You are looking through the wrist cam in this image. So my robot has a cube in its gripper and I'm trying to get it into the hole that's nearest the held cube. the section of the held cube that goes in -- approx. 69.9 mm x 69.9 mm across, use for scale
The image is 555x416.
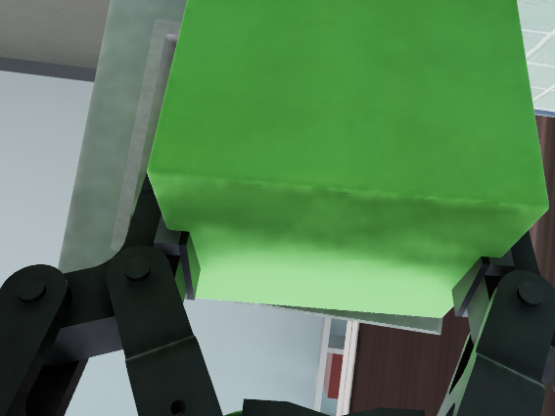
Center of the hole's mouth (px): [249, 149]
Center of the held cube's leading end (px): [324, 196]
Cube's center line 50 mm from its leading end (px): [343, 100]
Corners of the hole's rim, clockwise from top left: [164, 33], [368, 62], [338, 270], [126, 238]
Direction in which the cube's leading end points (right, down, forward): [-0.06, 0.47, 0.88]
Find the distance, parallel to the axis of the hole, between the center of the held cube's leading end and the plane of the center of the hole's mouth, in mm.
Unclear from nearly end-on: probably 13 to 34 mm. A side view would settle it.
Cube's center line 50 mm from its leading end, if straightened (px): [328, 179]
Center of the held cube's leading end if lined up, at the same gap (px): [243, 140]
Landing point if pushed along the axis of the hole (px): [323, 200]
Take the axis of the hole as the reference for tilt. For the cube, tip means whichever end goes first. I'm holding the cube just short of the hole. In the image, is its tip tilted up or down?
Down
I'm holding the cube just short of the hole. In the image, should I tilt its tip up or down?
Up
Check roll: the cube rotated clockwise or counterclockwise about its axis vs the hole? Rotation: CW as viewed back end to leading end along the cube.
Counterclockwise
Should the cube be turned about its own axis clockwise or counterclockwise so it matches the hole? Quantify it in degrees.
Clockwise, 4.0°
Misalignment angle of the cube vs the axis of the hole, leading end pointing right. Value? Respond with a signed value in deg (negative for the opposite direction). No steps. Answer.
-4.2
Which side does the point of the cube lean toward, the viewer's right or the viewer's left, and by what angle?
The viewer's left, 4.2°
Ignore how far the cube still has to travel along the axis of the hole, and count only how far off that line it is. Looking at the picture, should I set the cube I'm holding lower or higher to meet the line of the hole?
higher
